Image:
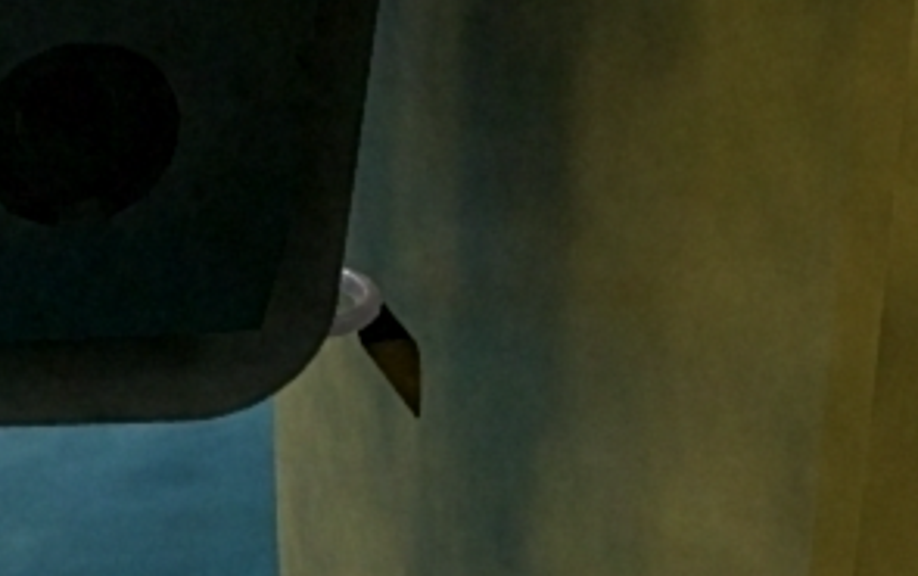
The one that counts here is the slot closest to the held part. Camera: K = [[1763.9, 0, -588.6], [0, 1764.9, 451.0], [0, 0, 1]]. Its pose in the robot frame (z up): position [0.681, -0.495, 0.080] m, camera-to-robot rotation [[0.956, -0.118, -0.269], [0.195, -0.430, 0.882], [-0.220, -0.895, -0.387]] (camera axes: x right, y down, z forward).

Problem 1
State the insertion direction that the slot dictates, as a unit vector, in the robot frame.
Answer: [1.00, 0.00, 0.00]

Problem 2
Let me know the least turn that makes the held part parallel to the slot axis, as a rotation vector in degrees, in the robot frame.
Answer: [0, -7, -1]

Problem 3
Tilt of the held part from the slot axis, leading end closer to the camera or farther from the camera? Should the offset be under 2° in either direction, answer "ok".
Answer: farther

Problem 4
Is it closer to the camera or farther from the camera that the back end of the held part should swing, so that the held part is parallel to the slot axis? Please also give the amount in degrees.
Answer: farther, 4°

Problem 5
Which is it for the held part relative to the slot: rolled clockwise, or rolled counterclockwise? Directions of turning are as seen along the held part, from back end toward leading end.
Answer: clockwise

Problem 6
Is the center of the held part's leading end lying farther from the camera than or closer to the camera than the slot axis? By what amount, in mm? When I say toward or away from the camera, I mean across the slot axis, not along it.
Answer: closer, 6 mm

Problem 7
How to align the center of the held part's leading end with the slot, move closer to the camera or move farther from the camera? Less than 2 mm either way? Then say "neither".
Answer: farther

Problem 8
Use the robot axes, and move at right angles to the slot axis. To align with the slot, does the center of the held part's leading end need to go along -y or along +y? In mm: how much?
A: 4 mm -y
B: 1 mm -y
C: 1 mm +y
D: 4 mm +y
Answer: D

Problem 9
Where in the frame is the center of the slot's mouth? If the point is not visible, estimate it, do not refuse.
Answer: (387, 343)

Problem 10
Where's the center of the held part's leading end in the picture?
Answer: (378, 293)

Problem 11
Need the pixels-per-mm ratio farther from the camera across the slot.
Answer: 5.8

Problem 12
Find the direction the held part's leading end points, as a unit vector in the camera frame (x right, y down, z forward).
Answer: [0.98, -0.02, -0.20]

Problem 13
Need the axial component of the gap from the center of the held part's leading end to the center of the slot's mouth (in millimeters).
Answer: 1 mm

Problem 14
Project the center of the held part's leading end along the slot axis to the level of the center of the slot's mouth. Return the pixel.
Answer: (416, 288)
